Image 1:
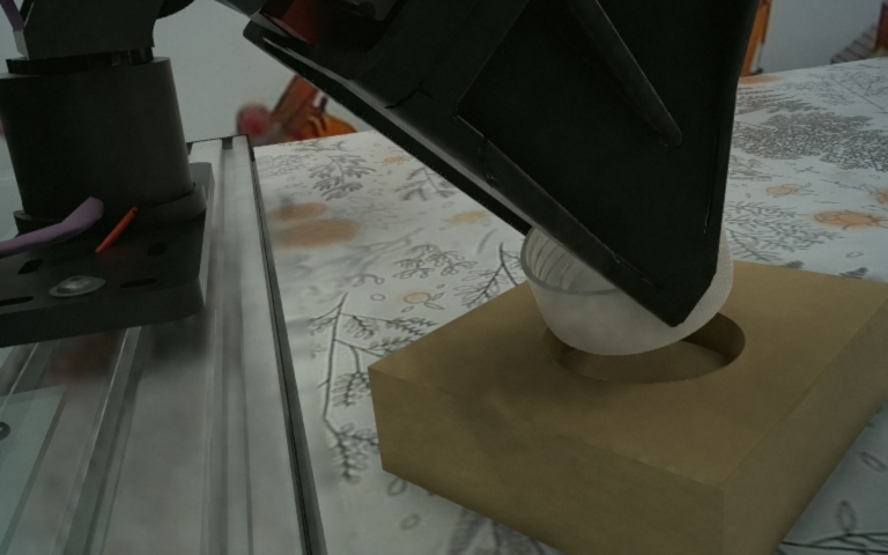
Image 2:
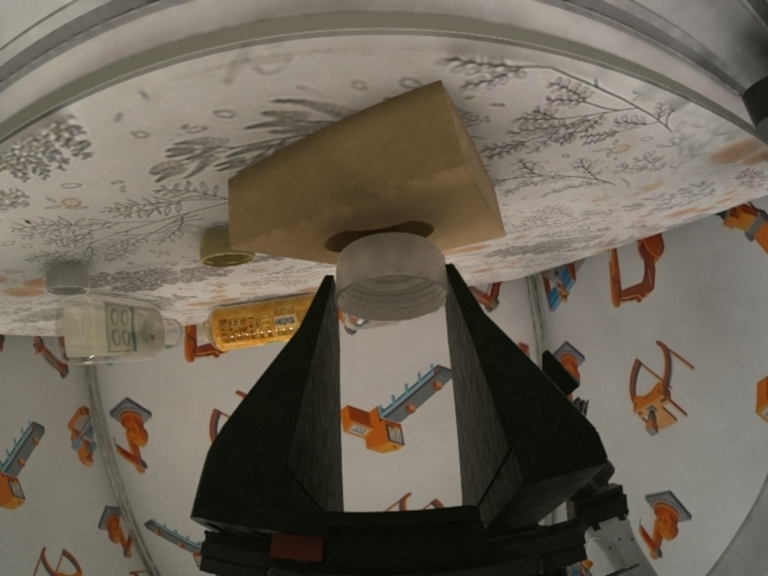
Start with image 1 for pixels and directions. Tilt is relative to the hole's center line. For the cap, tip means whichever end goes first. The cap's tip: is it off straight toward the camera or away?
Away, by 16°.
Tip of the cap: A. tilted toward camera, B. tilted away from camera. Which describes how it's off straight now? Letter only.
B
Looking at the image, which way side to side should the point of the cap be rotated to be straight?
Left
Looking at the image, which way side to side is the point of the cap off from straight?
Right
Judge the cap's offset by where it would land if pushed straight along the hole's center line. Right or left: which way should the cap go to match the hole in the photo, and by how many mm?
Right, 0.7 mm
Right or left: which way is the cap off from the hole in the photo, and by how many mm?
Left, 0.7 mm
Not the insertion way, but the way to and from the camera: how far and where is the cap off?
2.9 mm too far from the camera
